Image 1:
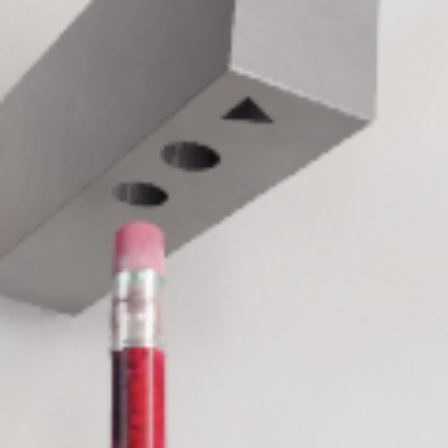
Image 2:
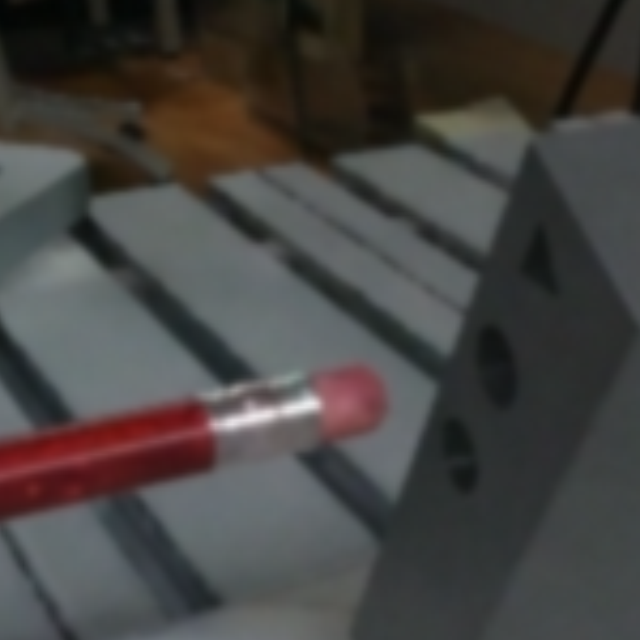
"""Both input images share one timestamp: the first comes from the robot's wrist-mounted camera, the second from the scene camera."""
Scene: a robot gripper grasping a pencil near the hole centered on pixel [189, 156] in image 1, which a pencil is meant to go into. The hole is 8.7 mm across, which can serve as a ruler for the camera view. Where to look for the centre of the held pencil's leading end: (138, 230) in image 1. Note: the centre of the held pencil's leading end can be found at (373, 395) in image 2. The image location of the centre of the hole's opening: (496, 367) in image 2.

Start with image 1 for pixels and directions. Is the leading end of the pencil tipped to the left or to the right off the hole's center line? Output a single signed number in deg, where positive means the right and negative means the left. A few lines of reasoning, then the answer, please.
Leading end at (138, 230)
20 mm back along its center line: (138, 361)
If it were straight, that would be at (122, 362)
The difference has a component of 15.7 px to the right
At about 7.28 px/mm, that's 15.7 / 7.28 = 2.2 mm
Its tail end leans asin(2.2 / 20) = 6° that way, so its leading end points to the left
Answer: -6
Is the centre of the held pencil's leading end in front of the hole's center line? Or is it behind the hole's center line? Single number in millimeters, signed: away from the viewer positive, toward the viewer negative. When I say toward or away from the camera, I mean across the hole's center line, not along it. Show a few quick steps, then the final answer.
Image 1: leading end at (138, 230), hole at (189, 156)
Image 2: leading end at (373, 395), hole at (496, 367)
Let g be the gap along the axis, d the offset away from image 1's camera, and s the offset to the right in image 1
s ≈ -6.2 mm
In image 1 it looks 11.5 mm out along the axis: 0.89 g + 0.47 d + 0.01 s = 11.5
In image 2 it looks 0.3 mm across the axis (down is positive): 0.85 d + 0.53 s = 0.3
Solving: g = 10.8 mm, d = 4.2 mm
Answer: +4.2
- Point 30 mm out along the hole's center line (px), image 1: (169, 352)
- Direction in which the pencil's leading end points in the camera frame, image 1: [-0.01, -0.86, 0.50]
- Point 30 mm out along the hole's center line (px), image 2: (211, 426)
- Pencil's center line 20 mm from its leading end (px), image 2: (193, 436)
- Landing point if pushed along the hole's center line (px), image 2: (466, 376)
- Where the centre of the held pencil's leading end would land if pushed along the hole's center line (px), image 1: (146, 164)
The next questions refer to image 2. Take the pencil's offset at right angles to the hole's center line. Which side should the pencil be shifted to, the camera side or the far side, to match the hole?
The camera side, 7.4 mm.
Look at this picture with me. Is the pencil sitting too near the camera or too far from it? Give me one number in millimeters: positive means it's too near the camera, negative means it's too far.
-7.4 mm
